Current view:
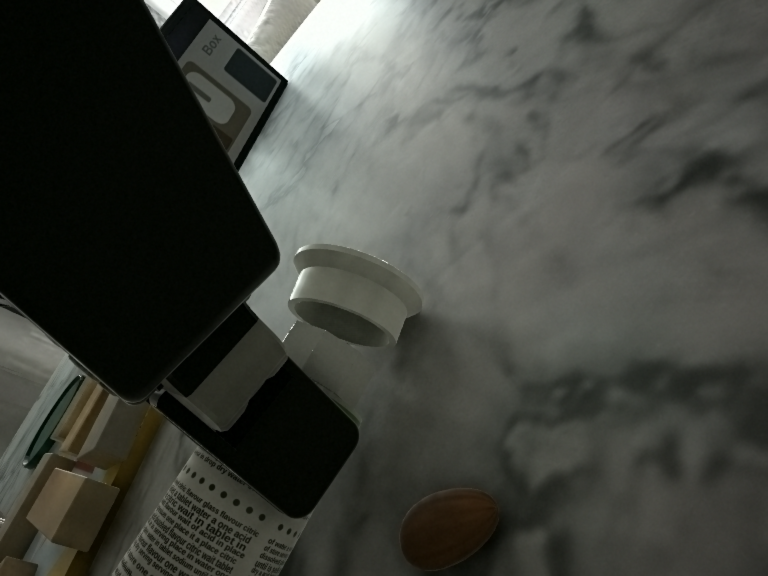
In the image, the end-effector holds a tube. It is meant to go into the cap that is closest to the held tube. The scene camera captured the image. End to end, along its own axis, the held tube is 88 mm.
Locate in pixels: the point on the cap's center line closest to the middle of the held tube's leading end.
[332, 348]

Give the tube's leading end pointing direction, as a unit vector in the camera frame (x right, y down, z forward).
[0.47, -0.79, 0.38]

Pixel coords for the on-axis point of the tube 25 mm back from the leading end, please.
[276, 441]

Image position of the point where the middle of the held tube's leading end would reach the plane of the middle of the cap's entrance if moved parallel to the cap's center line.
[342, 325]

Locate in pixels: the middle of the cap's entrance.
[341, 325]

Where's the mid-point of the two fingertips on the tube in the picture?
[293, 461]

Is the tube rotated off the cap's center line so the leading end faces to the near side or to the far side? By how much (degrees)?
0 degrees

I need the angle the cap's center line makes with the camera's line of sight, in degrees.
74

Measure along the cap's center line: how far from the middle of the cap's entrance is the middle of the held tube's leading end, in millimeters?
6.3 mm

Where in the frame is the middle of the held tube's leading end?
[332, 348]

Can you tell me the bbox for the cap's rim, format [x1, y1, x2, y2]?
[294, 301, 389, 346]

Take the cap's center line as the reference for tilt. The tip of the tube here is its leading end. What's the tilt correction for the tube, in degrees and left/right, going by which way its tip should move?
10° left

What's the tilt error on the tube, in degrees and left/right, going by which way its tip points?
10° right
